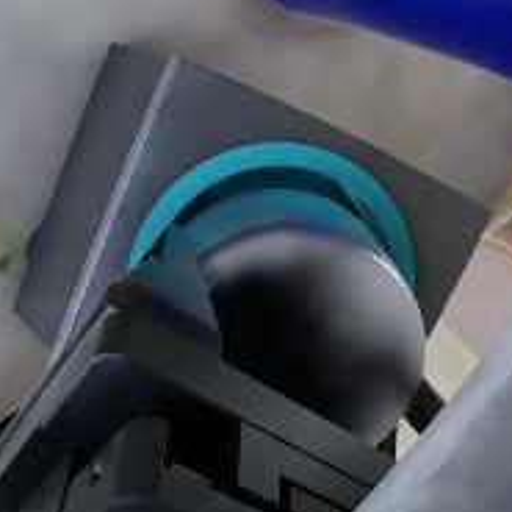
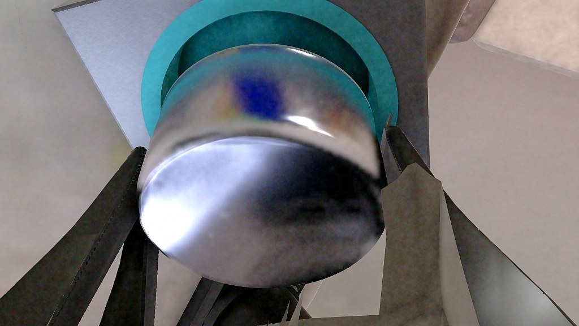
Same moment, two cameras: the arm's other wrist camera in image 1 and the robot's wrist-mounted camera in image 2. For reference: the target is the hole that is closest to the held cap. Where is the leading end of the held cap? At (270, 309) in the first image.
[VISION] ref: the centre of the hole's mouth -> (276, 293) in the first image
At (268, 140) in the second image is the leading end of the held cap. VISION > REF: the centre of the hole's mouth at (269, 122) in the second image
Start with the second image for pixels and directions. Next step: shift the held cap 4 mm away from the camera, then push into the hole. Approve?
No. That move goes the wrong way. Tilt the held cap's rear end 3° left and 5° towards the camera, pivoting on its leading end. Shift the held cap 4 mm towards the camera. Then guide it straight in.
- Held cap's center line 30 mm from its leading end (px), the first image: (290, 361)
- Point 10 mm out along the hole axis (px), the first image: (283, 304)
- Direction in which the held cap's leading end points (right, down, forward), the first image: [-0.07, -0.48, 0.87]
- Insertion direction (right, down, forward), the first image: [-0.10, -0.39, 0.92]
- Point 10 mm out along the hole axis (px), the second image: (267, 138)
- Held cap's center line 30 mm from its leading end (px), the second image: (264, 208)
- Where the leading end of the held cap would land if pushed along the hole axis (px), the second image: (269, 132)
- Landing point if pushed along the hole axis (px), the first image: (266, 303)
